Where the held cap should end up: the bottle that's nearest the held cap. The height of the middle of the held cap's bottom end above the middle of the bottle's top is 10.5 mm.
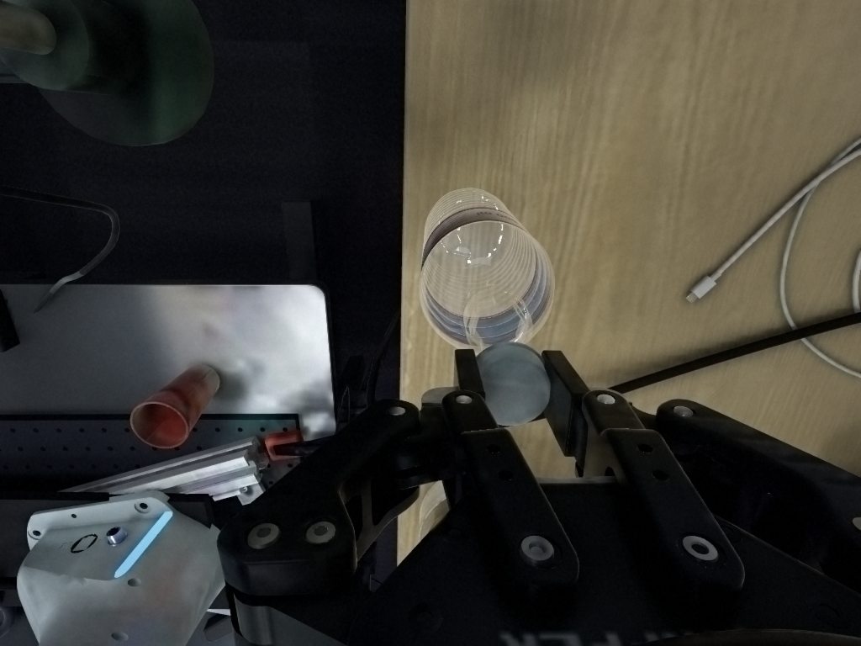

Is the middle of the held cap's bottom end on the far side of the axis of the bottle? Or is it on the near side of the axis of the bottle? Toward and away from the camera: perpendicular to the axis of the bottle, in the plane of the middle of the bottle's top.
Far side
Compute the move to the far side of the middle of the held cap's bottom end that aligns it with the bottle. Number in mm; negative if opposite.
-14
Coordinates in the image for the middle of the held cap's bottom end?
(507,377)
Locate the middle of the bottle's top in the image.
(499,330)
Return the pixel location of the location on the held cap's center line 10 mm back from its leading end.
(511,391)
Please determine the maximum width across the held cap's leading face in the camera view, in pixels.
80
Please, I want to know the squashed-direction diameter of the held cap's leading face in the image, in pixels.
68
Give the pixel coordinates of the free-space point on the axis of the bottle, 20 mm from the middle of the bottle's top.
(507,354)
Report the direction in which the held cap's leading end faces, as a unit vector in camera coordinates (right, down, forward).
[0.00, -0.39, 0.92]
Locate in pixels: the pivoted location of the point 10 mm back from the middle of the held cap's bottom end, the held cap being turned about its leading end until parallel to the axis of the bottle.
(511,391)
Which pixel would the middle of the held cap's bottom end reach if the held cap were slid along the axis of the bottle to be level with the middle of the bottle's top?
(503,363)
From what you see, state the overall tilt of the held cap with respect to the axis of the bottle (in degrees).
1
